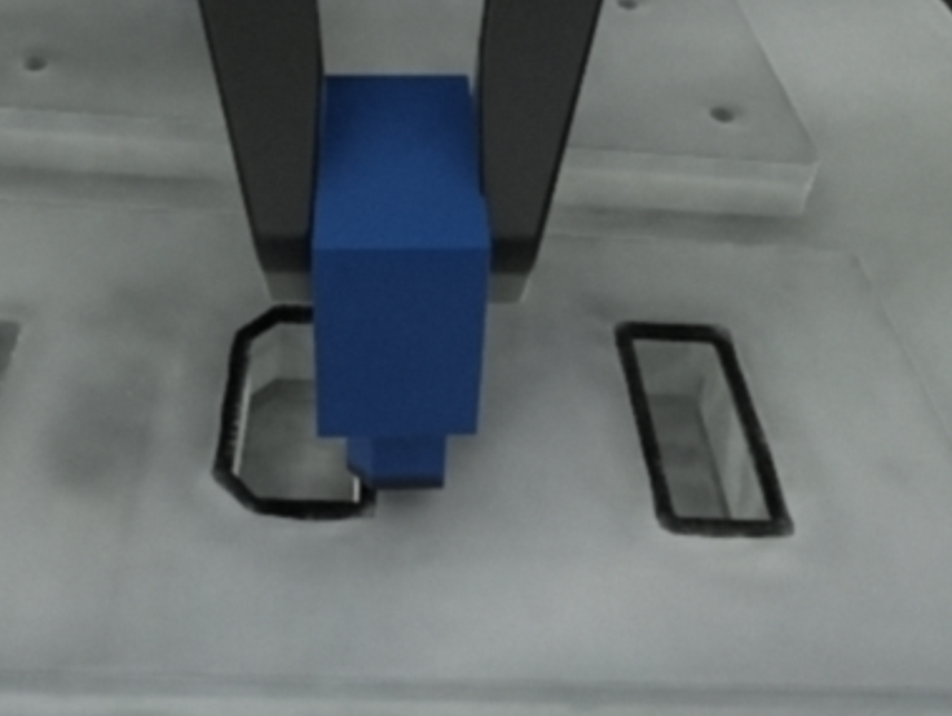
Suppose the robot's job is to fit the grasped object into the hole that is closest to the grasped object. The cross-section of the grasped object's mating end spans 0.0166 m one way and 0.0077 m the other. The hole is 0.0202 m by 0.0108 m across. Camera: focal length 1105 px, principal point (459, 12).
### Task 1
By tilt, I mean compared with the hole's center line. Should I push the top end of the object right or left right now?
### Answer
Right

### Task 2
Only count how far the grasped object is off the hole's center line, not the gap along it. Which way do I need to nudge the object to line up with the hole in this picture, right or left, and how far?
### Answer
Left, 8.0 mm

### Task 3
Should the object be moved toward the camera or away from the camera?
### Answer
away from the camera
